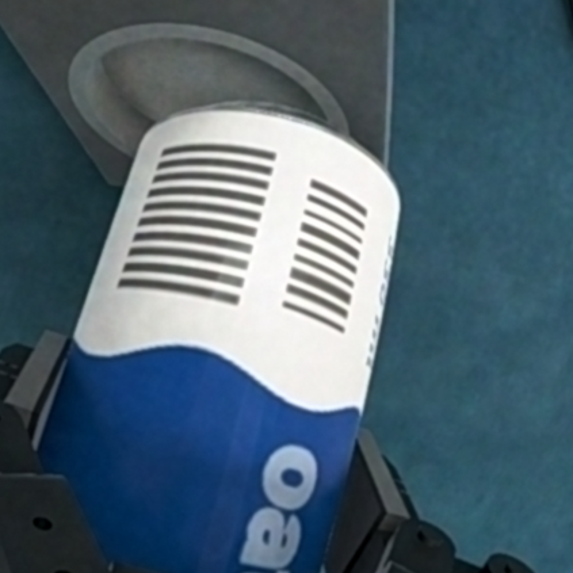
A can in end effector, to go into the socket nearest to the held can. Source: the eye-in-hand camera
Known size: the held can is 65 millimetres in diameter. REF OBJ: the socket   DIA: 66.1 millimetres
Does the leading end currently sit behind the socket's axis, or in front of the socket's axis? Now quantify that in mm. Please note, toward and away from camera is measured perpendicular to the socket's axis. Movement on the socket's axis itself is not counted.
In front, 4.1 mm
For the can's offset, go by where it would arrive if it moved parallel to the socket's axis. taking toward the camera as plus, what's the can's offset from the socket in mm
+4.1 mm
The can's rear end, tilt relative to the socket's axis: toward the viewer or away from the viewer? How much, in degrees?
0°
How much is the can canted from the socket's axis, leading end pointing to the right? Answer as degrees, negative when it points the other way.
1
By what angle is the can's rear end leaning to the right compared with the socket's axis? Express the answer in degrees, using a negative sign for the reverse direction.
-1
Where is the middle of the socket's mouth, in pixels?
(205, 121)
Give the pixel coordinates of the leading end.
(274, 160)
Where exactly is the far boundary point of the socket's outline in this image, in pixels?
(196, 176)
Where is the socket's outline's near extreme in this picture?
(217, 43)
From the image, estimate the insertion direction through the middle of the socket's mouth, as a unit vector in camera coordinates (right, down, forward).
[0.28, -0.90, 0.34]
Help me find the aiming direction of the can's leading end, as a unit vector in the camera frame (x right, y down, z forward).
[0.29, -0.89, 0.34]
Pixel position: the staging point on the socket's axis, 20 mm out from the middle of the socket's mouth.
(185, 187)
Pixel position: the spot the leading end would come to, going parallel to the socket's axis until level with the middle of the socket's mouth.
(280, 132)
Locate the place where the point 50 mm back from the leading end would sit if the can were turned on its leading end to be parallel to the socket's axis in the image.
(226, 353)
